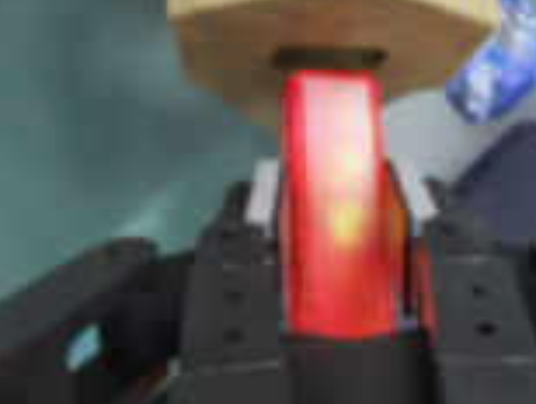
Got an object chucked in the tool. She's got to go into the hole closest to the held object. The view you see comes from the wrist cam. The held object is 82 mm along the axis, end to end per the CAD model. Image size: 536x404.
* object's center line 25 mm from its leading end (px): [333, 167]

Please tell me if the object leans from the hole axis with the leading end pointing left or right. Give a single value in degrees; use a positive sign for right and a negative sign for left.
-1
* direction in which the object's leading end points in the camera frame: [-0.04, -0.97, 0.25]
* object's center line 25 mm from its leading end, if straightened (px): [332, 168]
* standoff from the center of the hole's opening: 2 mm

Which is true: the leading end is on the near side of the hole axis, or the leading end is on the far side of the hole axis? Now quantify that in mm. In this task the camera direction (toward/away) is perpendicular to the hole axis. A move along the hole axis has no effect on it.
Hard to tell from this view: somewhere between 1 mm to the near side and 9 mm to the far side. A closer look or another angle would help.
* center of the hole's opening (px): [327, 58]
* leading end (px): [329, 74]
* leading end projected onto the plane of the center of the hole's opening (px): [329, 65]

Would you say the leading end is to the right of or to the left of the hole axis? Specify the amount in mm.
0 mm
